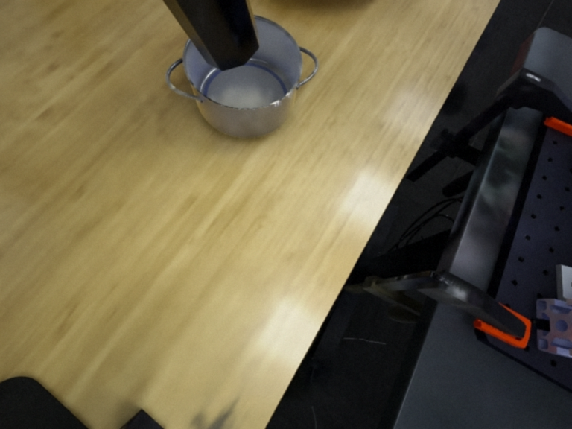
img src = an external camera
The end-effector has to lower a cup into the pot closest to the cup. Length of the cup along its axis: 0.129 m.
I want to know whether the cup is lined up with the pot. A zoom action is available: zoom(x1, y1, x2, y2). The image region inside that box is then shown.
zoom(70, 0, 320, 250)
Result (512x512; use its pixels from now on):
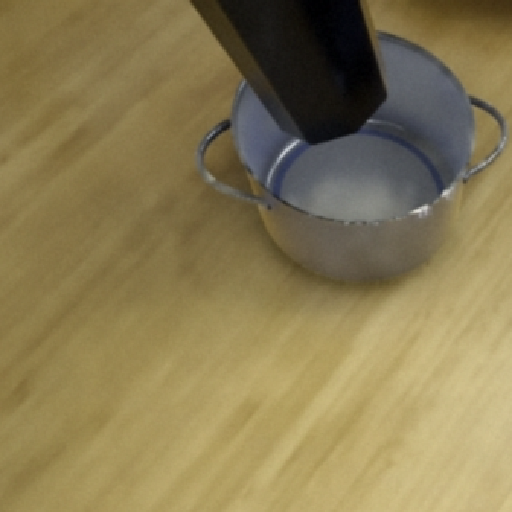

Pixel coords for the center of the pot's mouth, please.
[356, 120]

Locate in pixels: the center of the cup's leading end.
[333, 98]

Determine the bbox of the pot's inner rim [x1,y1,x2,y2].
[234, 30, 471, 220]

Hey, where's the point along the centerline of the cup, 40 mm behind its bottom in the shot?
[291, 10]

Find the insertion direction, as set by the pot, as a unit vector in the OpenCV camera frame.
[-0.09, 0.28, 0.96]

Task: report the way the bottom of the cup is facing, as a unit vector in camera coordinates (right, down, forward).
[0.24, 0.32, 0.92]

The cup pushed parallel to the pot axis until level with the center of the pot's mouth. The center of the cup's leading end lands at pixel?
[335, 120]

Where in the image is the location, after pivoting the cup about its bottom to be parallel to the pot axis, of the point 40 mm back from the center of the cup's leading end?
[324, 11]

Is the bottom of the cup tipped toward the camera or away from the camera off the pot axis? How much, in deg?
toward, 5.5 deg

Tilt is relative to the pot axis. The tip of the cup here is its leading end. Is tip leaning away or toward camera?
toward

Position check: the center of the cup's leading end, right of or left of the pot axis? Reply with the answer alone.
left

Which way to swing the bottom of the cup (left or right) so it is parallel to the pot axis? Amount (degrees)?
left, 18.7 deg

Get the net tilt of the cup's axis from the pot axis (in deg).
19.4 deg
